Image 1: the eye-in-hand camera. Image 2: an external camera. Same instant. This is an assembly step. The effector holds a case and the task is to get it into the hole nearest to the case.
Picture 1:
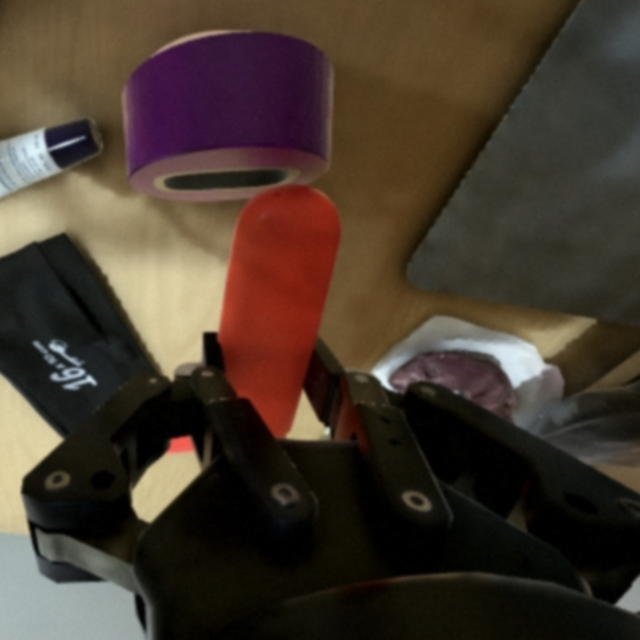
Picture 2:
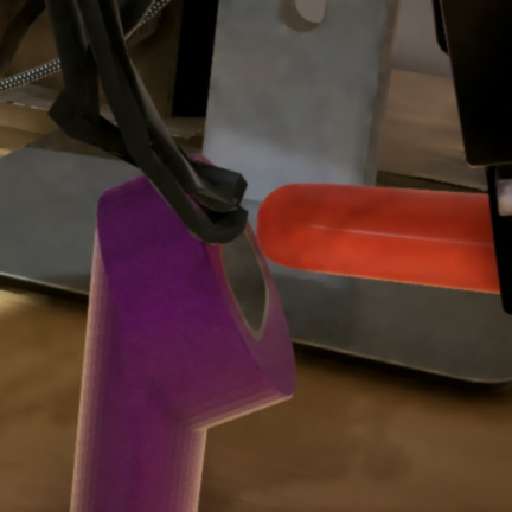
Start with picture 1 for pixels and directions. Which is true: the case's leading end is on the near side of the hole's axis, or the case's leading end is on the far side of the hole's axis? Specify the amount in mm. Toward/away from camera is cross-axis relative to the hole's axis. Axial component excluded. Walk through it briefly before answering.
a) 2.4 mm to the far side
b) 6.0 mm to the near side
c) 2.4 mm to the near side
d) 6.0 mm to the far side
Picture 1: leading end at (295, 186), hole at (224, 180)
Picture 2: leading end at (257, 220), hole at (245, 274)
Let g be the gap along the axis, d the offset away from picture 1's camera, and s the offset to the right in picture 1
s ≈ 22.7 mm
In picture 1 it looks 3.2 mm out along the axis: 0.97 g + 0.23 d - 0.02 s = 3.2
In picture 2 it looks -11.9 mm across the axis (down is positive): 0.9 d - 0.43 s = -11.9
Solving: g = 4.3 mm, d = -2.4 mm
So: c
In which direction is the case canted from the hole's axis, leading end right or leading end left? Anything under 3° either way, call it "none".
Right
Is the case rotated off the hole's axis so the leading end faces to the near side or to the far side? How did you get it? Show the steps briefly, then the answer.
If it were straight, the case would be seen about 78° from end-on
It's seen about 103° from end-on
Its rear end leans 103 - 78 = 25° to the far side, so its leading end points to the near side
So: Near side
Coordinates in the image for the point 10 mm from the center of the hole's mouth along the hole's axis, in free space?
(225, 211)
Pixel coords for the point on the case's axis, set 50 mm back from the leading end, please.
(269, 317)
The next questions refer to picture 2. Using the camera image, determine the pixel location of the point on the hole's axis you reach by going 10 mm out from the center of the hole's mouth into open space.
(282, 260)
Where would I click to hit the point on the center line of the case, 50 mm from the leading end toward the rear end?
(452, 238)
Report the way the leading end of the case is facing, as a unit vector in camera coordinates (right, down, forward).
[-0.97, -0.10, 0.21]
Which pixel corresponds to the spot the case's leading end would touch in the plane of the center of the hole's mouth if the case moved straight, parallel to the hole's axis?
(242, 226)
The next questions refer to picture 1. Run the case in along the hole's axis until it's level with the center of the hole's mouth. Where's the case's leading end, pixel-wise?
(295, 172)
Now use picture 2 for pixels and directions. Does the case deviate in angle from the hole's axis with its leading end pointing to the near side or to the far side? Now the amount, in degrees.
Near side, 3°
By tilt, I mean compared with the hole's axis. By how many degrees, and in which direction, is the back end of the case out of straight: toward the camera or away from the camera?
3°, away from the camera
